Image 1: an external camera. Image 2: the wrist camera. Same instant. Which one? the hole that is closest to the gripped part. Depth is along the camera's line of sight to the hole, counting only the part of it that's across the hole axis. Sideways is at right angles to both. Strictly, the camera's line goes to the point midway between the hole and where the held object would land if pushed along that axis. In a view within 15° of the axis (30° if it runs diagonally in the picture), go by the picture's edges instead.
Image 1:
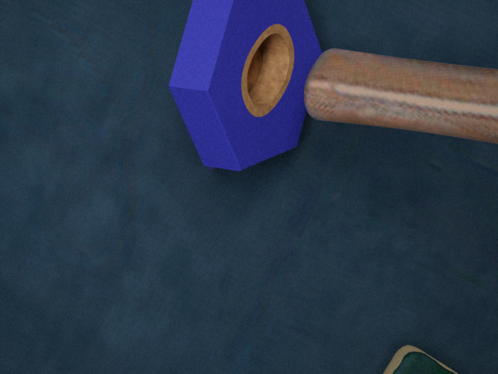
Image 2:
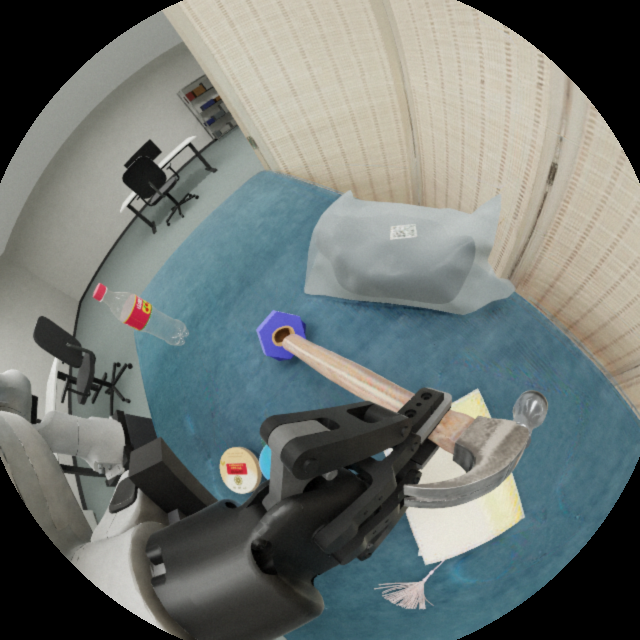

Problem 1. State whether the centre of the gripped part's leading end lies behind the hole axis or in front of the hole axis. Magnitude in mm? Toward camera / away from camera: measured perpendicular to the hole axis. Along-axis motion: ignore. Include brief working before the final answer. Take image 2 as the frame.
Image 2: leading end at (291, 341), hole at (283, 336)
Image 1: leading end at (321, 83), hole at (268, 70)
Let g be the gap along the axis, d the offset away from image 2's camera, and s the offset downward in image 2
s ≈ 2.0 mm
In image 2 it looks 12.8 mm out along the axis: 0.39 g + 0.92 d - 0.01 s = 12.8
In image 1 it looks 19.0 mm out along the axis: 0.84 g + 0.54 d - 0.04 s = 19.0
Solving: g = 18.9 mm, d = 5.9 mm
So: 5.9 mm behind

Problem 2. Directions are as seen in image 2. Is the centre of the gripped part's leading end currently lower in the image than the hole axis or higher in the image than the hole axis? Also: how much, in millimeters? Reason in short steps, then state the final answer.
Leading end at (291, 341), hole at (283, 336)
Gap along the axis ≈ 18.9 mm
Pushed straight in, it lands at (286, 339)
Its miss has a component of 1.4 px toward the bottom of the picture
Scale that way ≈ 0.69 px/mm
Offset = 1.4 / 0.69 = 2.0 mm
So: 2.0 mm lower

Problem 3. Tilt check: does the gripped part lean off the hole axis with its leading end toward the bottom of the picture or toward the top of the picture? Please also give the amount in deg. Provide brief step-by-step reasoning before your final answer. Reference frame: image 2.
Leading end at (291, 341)
50 mm back along its center line: (306, 351)
If it were straight, that would be at (306, 350)
The difference has a component of 0.4 px toward the bottom of the picture
At about 0.83 px/mm, that's 0.4 / 0.83 = 0.5 mm
Its back end leans asin(0.5 / 50) = 1° that way, so its leading end points toward the top of the picture
So: 1 degree up

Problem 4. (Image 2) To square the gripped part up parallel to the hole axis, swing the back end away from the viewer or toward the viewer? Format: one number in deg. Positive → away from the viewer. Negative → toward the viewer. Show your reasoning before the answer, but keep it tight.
If it were straight, the gripped part would be seen about 25° from end-on
It's seen about 25° from end-on
Its back end leans 25 - 25 = 0°
So: 0

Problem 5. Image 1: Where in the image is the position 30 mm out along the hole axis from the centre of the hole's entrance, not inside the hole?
(341, 79)

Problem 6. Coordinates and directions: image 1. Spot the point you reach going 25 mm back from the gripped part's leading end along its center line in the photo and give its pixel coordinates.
(383, 91)

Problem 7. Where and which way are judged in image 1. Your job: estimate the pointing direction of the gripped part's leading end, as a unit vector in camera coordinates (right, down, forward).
[-0.83, -0.15, 0.54]

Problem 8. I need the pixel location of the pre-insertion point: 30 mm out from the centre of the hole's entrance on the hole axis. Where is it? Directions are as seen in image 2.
(291, 340)

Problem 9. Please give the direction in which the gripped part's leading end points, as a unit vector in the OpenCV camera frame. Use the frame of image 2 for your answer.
[-0.47, -0.14, 0.87]

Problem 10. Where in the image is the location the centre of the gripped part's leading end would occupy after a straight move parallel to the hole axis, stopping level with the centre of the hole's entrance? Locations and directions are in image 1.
(276, 78)
